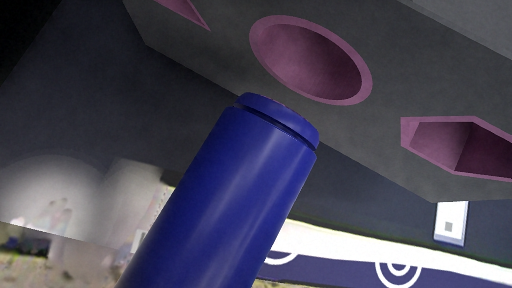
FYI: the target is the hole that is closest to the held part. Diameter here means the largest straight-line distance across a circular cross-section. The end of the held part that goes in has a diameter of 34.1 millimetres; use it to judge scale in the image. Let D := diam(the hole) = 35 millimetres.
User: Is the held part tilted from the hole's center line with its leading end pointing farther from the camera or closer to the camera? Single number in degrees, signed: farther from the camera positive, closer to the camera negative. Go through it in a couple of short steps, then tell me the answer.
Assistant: If it were straight, the held part would be seen about 70° from end-on
It's seen about 78° from end-on
Its rear end leans 78 - 70 = 8° farther from the camera, so its leading end points closer to the camera
Answer: -8
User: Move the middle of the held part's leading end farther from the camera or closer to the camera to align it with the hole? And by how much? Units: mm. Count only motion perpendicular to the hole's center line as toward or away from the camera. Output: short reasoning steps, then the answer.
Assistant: Leading end at [281, 113], hole at [307, 66]
Gap along the axis ≈ 15.4 mm
Pushed straight in, it lands at [304, 74]
Its miss has a component of 8.3 px farther from the camera
Scale that way ≈ 1.55 px/mm
Offset = 8.3 / 1.55 = 5.4 mm
Answer: 5.4 mm closer
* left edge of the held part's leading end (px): [243, 91]
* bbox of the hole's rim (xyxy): [257, 24, 361, 99]
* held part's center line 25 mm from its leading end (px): [242, 182]
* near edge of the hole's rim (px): [324, 36]
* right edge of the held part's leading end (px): [320, 134]
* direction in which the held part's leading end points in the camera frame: [0.49, -0.87, 0.08]
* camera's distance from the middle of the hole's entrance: 10.1 cm
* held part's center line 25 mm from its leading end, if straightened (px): [242, 182]
